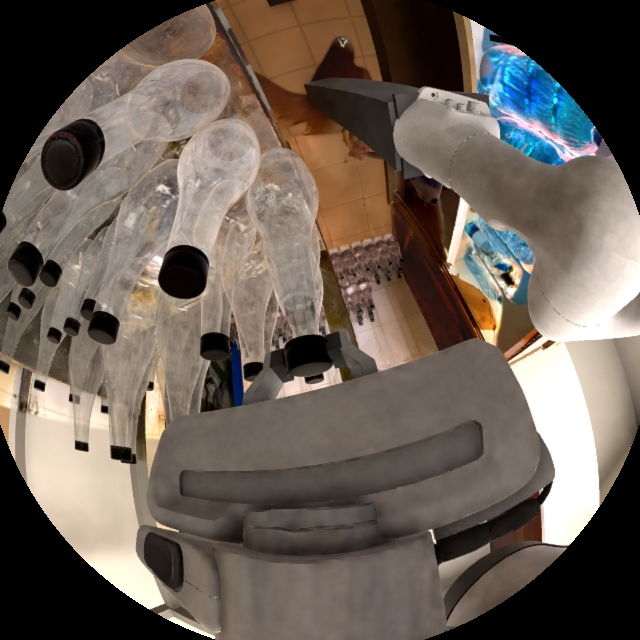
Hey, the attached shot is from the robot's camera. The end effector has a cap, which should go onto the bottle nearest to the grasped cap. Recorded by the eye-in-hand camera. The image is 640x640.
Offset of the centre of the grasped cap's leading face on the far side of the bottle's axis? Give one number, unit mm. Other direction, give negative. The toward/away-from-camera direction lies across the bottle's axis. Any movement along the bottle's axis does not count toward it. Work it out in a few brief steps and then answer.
Leading end at (306, 345), bottle at (301, 318)
Gap along the axis ≈ 28.3 mm
Pushed straight on, it lands at (299, 309)
Its miss has a component of 8.5 px closer to the camera
Scale that way ≈ 0.71 px/mm
Offset = 8.5 / 0.71 = 12.0 mm
So: -12.0

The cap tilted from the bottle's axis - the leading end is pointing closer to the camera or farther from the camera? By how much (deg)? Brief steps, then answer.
If it were straight, the cap would be seen about 66° from end-on
It's seen about 65° from end-on
Its rear end leans 66 - 65 = 1° closer to the camera, so its leading end points farther from the camera
So: Farther, 1 degree

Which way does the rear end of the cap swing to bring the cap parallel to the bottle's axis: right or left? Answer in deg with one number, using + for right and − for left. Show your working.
Leading end at (306, 345)
10 mm back along its center line: (308, 358)
If it were straight, that would be at (308, 358)
The difference has a component of 0.1 px left
At about 1.55 px/mm, that's 0.1 / 1.55 = 0.1 mm
Its rear end leans asin(0.1 / 10) = 1° that way, so its leading end points right
So: +1
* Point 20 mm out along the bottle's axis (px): (305, 341)
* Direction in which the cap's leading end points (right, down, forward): [-0.19, -0.85, 0.50]
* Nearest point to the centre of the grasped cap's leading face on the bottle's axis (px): (307, 351)
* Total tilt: 0 degrees
